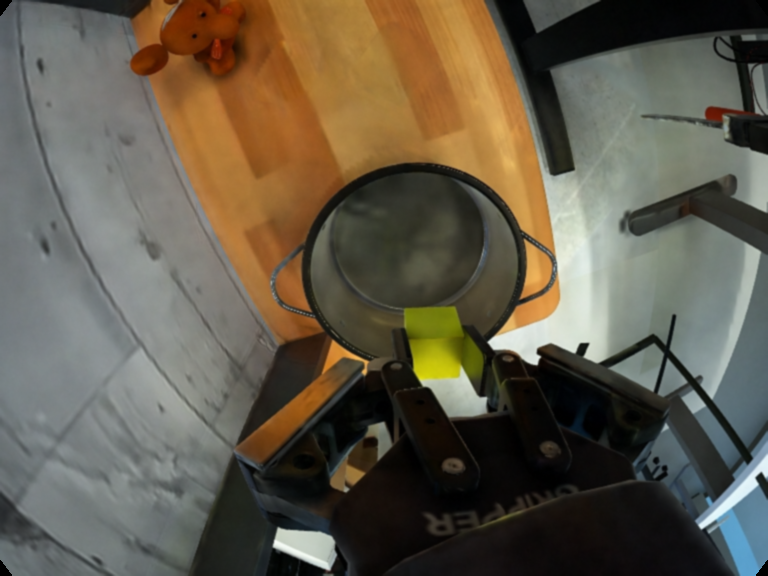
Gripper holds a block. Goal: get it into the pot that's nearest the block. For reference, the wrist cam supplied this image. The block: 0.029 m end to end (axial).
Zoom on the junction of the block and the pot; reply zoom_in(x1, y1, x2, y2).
zoom_in(200, 80, 640, 520)
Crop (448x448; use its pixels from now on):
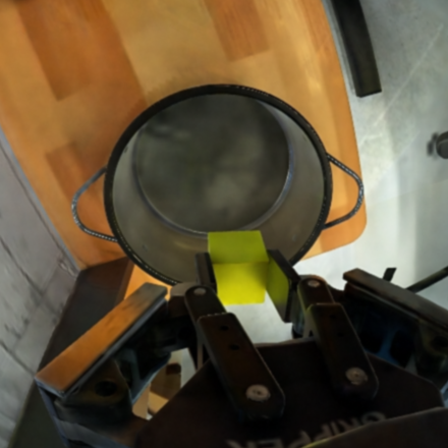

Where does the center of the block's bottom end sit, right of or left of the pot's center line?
right

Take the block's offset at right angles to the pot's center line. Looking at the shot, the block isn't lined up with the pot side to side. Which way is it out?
Right

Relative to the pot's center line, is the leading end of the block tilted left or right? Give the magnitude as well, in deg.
0 deg

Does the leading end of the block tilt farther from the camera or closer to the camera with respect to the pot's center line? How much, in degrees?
1 deg closer

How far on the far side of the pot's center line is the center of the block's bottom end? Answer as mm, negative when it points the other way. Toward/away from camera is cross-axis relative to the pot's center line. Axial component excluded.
+30

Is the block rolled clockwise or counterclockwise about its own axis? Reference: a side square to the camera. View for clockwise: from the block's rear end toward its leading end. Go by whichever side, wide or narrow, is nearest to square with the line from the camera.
clockwise

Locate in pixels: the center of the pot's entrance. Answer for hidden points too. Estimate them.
(220, 205)

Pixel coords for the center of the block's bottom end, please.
(233, 251)

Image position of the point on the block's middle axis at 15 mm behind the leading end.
(236, 267)

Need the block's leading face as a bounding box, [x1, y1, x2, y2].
[208, 229, 259, 271]

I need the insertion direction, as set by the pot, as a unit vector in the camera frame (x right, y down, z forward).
[0.01, -0.47, 0.88]

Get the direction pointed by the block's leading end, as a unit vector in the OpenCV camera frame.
[0.02, -0.48, 0.88]

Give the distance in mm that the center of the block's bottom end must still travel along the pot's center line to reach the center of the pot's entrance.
3 mm

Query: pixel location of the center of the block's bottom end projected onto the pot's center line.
(221, 207)

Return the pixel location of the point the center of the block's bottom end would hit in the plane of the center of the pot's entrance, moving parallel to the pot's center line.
(232, 249)

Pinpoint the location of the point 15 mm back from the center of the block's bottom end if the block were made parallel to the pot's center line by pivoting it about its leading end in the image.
(236, 267)
